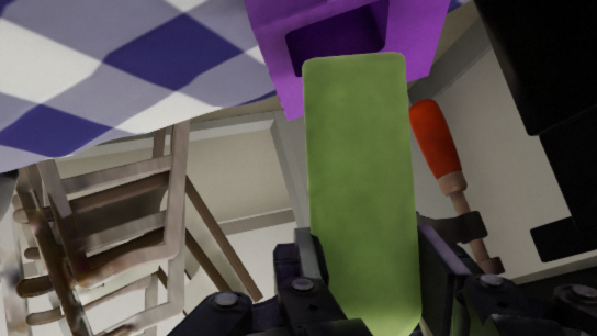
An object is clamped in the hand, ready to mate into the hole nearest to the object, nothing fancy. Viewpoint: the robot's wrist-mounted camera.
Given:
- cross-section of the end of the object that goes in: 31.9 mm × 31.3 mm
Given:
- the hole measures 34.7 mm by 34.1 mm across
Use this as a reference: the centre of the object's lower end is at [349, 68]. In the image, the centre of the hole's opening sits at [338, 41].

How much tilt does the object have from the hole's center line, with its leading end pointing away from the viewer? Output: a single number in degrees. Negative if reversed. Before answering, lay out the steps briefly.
If it were straight, the object would be seen about 65° from end-on
It's seen about 72° from end-on
Its back end leans 72 - 65 = 7° away from the viewer, so its leading end points toward the viewer
=> -7
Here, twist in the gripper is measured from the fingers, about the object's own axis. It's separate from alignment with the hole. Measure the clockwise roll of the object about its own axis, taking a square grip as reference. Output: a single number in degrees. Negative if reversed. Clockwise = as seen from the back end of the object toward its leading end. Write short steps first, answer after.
Across its leading end, its midline runs from [303, 72] to [395, 64]
Square in the fingers, that would run from [303, 70] to [394, 66]
So it's rolled about 6° anticlockwise
=> -6
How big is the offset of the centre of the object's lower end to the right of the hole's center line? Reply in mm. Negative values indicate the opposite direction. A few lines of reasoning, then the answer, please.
Leading end at [349, 68], hole at [338, 41]
Gap along the axis ≈ 11.7 mm
Pushed straight in, it lands at [339, 38]
Its miss has a component of 2.1 px to the right
Scale that way ≈ 2.99 px/mm
Offset = 2.1 / 2.99 = 0.7 mm
=> +0.7
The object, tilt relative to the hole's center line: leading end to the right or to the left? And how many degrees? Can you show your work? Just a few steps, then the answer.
Leading end at [349, 68]
50 mm back along its center line: [358, 216]
If it were straight, that would be at [396, 207]
The difference has a component of 39.5 px to the left
At about 3.19 px/mm, that's 39.5 / 3.19 = 12.4 mm
Its back end leans asin(12.4 / 50) = 14° that way, so its leading end points to the right
=> 14° right
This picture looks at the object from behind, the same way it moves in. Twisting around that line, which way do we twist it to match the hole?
Counterclockwise.
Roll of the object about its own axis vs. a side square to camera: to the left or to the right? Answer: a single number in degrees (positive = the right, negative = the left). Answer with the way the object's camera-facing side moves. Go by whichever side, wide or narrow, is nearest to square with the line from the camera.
+5
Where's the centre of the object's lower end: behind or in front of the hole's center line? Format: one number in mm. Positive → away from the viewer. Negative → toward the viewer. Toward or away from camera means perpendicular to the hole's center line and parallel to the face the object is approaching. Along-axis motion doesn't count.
-1.8
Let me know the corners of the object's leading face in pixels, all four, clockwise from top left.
[302, 56], [403, 48], [389, 78], [304, 85]
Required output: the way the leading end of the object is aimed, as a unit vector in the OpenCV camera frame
[-0.04, -1.00, 0.09]
